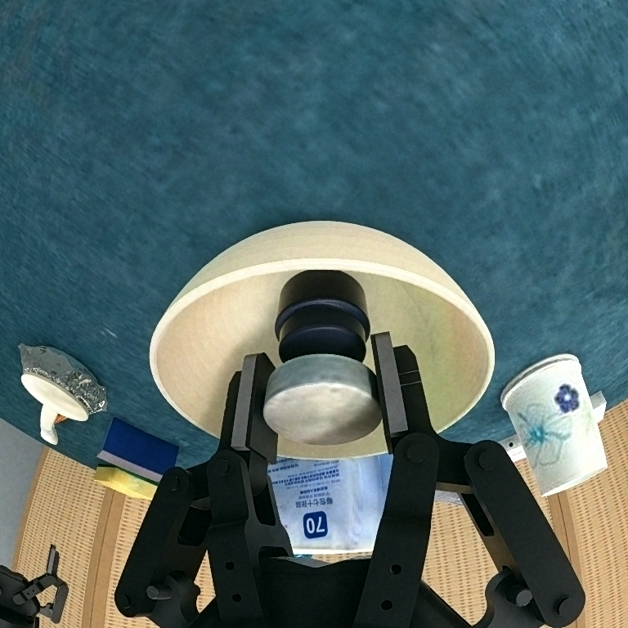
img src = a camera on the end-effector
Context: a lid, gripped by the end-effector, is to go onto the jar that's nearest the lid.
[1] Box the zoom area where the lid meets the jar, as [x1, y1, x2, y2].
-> [230, 270, 420, 460]
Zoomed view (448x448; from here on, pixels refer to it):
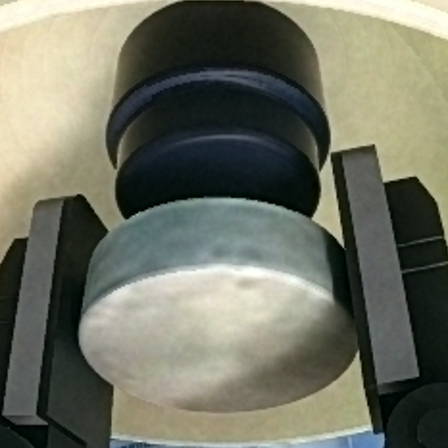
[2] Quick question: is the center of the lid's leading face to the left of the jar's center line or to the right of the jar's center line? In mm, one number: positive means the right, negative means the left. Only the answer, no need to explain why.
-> 0.5
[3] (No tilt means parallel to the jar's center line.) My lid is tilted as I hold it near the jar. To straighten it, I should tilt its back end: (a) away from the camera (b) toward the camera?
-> a
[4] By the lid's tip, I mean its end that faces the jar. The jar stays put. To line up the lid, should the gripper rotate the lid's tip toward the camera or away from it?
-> Rotate the tip 5° toward the camera.
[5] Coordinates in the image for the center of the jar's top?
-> (217, 206)
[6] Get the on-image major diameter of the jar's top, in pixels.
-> 204
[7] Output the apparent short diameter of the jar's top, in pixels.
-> 123
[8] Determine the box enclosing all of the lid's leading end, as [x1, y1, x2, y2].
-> [88, 194, 352, 351]
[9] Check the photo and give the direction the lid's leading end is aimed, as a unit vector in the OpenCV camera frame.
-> [0.04, -0.64, 0.77]
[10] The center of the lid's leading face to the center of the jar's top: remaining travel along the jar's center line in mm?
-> 15.3 mm
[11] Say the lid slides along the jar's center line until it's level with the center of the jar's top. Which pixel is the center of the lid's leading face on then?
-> (220, 204)
